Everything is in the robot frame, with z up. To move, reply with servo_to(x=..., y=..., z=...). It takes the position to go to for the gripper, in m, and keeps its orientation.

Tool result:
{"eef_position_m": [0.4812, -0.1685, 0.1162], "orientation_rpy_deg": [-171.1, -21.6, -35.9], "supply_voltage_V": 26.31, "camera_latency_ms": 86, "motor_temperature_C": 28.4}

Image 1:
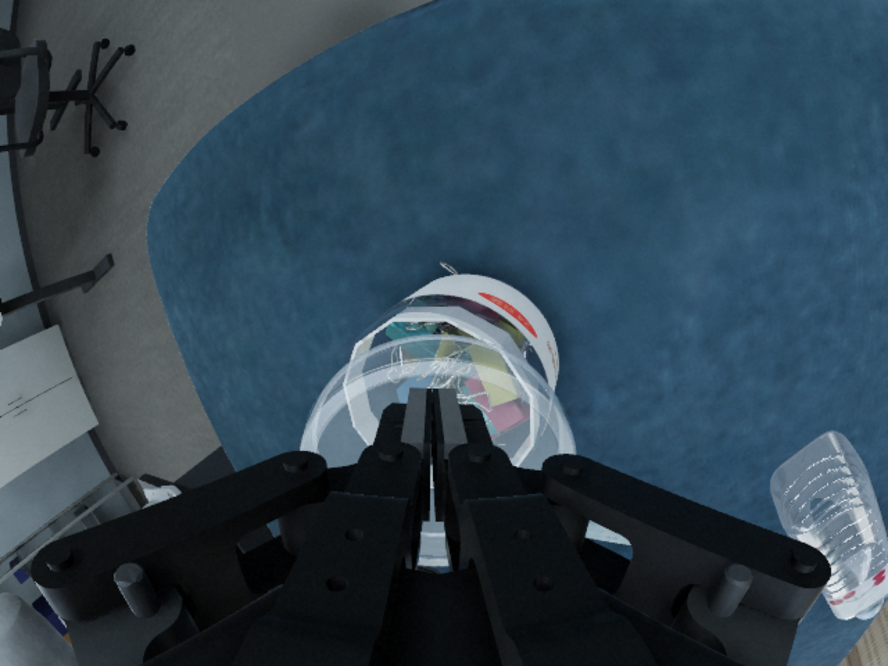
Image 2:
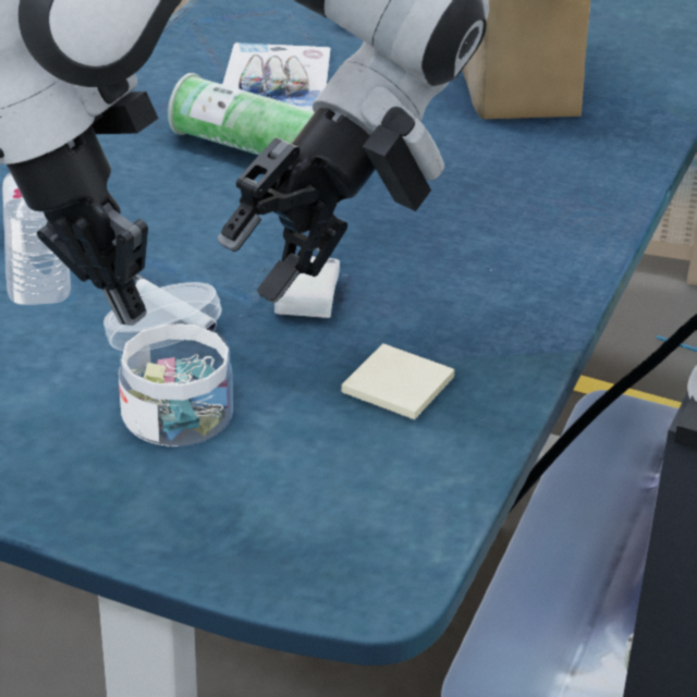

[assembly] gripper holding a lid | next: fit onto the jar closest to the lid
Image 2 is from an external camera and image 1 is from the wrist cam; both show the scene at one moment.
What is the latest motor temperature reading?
28.4 C
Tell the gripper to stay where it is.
servo_to(x=0.4812, y=-0.1685, z=0.1162)
